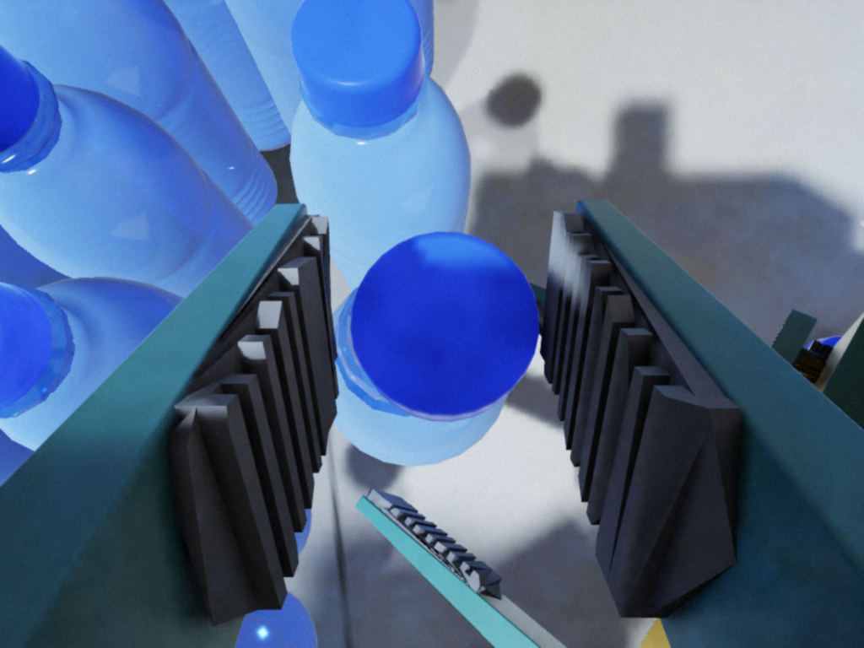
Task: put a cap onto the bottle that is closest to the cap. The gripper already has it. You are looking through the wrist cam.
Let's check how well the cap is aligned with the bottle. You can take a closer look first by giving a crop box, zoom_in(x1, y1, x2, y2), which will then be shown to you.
zoom_in(290, 160, 650, 520)
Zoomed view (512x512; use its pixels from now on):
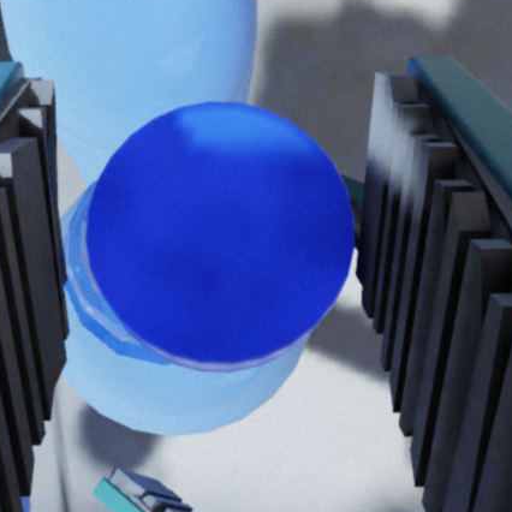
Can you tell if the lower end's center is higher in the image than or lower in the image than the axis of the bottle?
Lower
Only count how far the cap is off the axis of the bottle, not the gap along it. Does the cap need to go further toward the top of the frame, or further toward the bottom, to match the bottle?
Further toward the top
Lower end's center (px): (219, 249)
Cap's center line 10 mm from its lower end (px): (219, 232)
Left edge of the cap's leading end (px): (97, 249)
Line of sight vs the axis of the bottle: 11°
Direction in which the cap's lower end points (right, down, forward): [0.01, 0.21, 0.98]
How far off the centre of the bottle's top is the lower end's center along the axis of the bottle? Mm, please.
Unclear from nearly end-on: roughly 7 to 18 mm. A look from the side would help.
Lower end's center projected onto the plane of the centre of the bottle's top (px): (218, 262)
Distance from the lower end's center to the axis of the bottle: 8 mm
